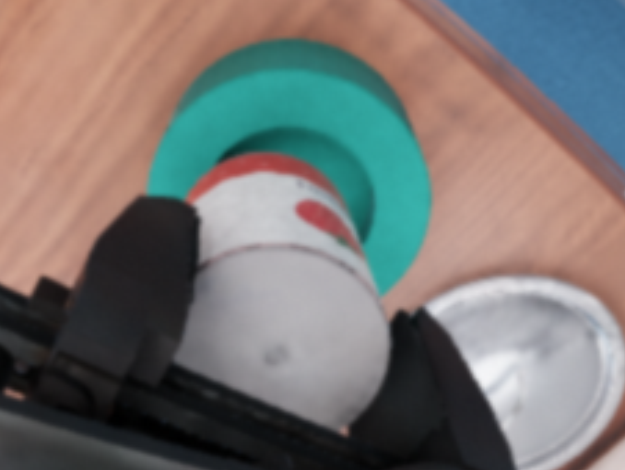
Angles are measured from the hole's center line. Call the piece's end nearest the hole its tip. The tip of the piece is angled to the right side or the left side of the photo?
It is angled to the left side.

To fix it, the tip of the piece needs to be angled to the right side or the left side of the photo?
It needs to be angled to the right side.

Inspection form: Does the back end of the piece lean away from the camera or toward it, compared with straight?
The back end leans 4° toward the camera.

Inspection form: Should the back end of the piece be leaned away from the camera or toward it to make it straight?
The back end should be leaned 4° away from the camera.

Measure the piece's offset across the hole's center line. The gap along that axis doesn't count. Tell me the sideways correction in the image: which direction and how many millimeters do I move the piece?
Right, 6 mm
